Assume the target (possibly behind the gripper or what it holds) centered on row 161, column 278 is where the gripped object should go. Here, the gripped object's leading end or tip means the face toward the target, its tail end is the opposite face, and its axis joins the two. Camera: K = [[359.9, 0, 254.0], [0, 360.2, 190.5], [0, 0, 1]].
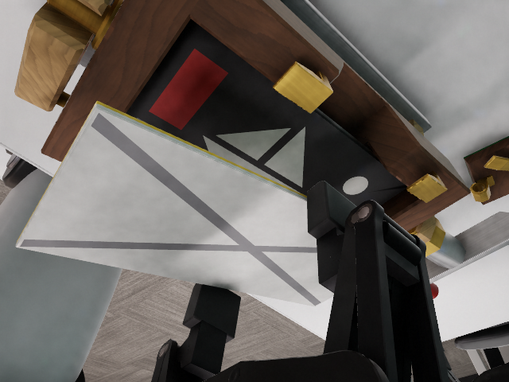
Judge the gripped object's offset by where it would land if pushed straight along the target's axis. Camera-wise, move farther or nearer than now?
Farther
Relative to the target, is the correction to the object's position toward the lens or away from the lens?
Away from the lens
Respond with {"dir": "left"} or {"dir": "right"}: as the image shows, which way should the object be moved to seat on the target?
{"dir": "right"}
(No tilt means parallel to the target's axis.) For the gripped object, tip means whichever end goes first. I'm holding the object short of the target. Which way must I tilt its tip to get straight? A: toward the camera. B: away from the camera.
B
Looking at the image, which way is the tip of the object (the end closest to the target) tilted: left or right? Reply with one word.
left
